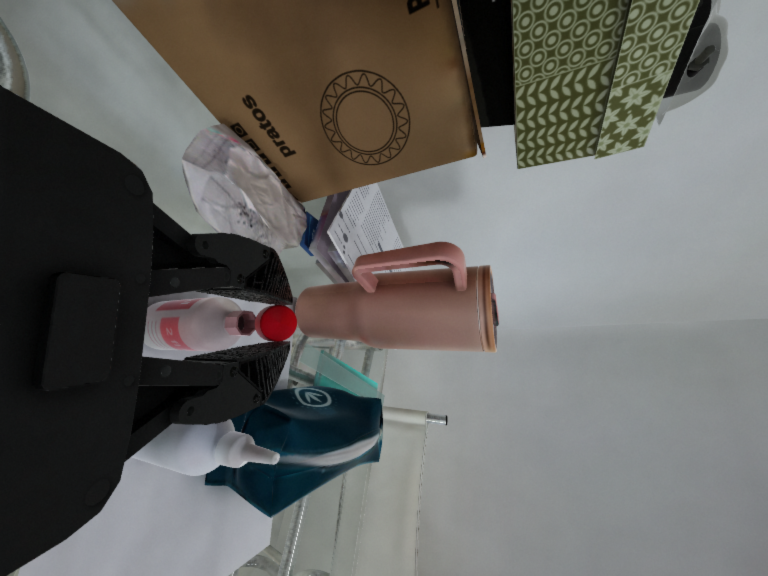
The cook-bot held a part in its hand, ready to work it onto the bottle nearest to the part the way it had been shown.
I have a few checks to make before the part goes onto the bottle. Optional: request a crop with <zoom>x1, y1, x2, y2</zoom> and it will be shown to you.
<zoom>230, 270, 330, 370</zoom>
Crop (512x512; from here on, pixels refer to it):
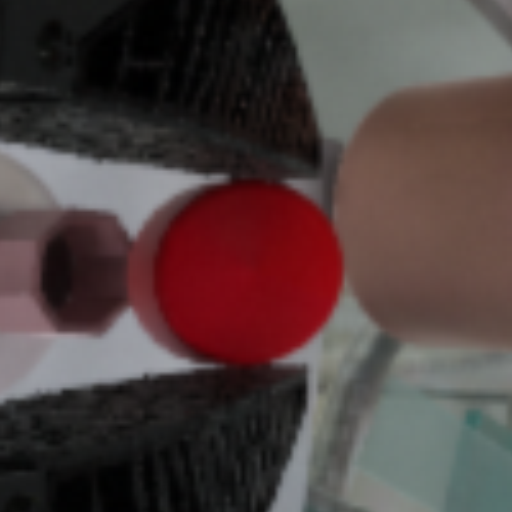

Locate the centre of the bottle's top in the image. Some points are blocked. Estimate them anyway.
(87, 271)

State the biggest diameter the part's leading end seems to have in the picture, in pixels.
189

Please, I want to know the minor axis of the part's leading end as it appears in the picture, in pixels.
178

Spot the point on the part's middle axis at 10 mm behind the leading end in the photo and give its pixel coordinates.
(242, 272)

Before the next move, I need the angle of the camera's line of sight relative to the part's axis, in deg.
15

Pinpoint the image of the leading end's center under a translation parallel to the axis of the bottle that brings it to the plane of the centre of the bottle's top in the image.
(74, 276)

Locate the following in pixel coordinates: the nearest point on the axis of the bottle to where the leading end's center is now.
(233, 267)

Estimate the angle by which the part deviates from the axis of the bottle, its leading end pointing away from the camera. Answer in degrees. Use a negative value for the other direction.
29

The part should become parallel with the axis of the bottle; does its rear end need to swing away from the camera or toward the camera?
Away

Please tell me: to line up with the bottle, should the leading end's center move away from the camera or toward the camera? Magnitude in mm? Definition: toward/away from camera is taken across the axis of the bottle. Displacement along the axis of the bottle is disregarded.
2.1 mm away
